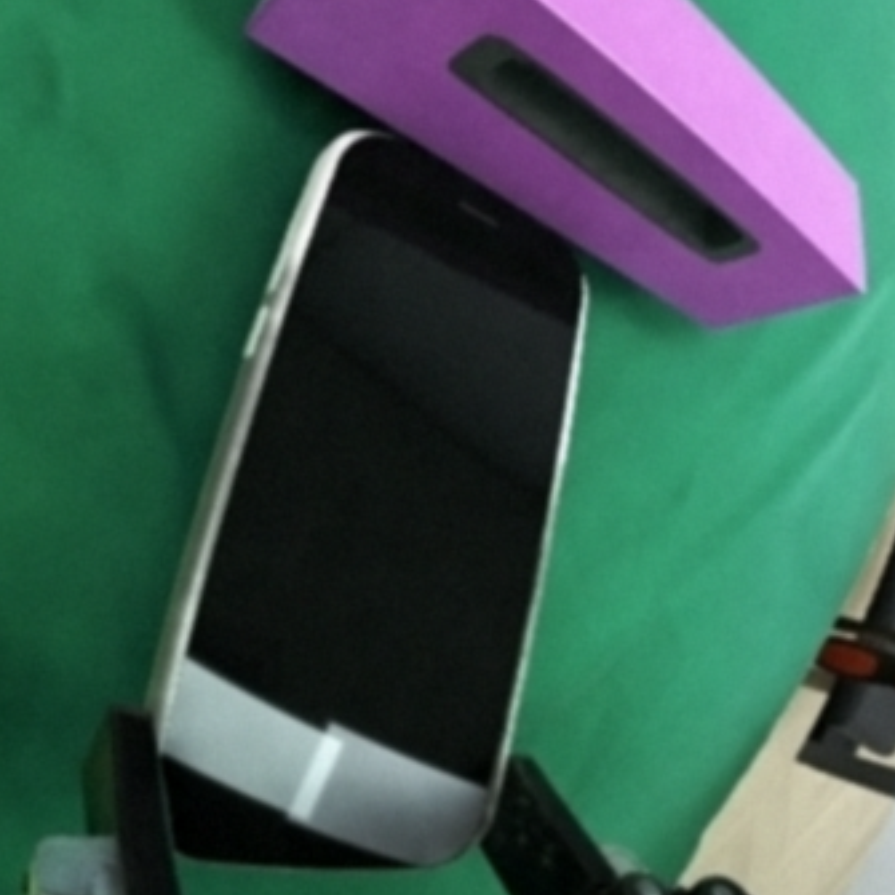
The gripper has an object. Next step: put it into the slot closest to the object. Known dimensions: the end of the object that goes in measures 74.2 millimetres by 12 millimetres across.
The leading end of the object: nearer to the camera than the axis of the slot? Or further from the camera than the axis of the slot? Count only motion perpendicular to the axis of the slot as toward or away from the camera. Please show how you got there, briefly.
Leading end at (470, 195), slot at (626, 169)
Gap along the axis ≈ 2.6 mm
Pushed straight in, it lands at (473, 186)
Its miss has a component of 44.7 px further from the camera
Scale that way ≈ 2.5 px/mm
Offset = 44.7 / 2.5 = 17.9 mm
Final answer: Further

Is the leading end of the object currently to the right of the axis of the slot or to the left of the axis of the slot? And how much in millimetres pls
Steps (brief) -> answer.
Leading end at (470, 195), slot at (626, 169)
Gap along the axis ≈ 2.6 mm
Pushed straight in, it lands at (473, 186)
Its miss has a component of 147.5 px to the left
Scale that way ≈ 4.47 px/mm
Offset = 147.5 / 4.47 = 33.0 mm
Final answer: Left, 33.0 mm
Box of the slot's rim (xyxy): [481, 60, 738, 250]
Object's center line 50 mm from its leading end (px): (419, 399)
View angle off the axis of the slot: 54°
